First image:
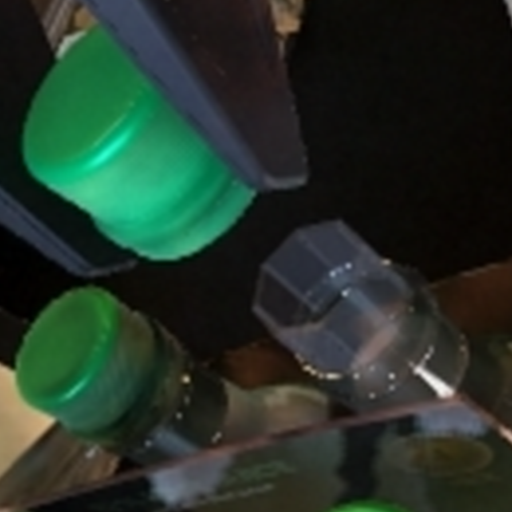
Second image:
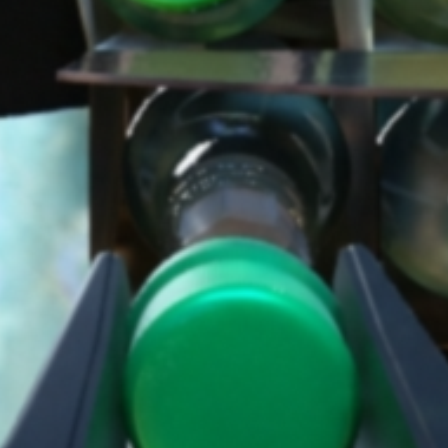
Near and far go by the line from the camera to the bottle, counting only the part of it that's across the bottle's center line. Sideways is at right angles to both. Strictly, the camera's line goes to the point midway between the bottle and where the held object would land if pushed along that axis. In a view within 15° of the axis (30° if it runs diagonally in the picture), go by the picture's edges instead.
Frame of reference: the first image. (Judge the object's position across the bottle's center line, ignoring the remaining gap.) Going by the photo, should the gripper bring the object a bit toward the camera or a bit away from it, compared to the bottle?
A bit away from the camera, 2 mm.
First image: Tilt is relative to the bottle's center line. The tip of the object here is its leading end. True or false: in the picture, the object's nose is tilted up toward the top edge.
True
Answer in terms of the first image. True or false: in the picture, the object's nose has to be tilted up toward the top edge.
False
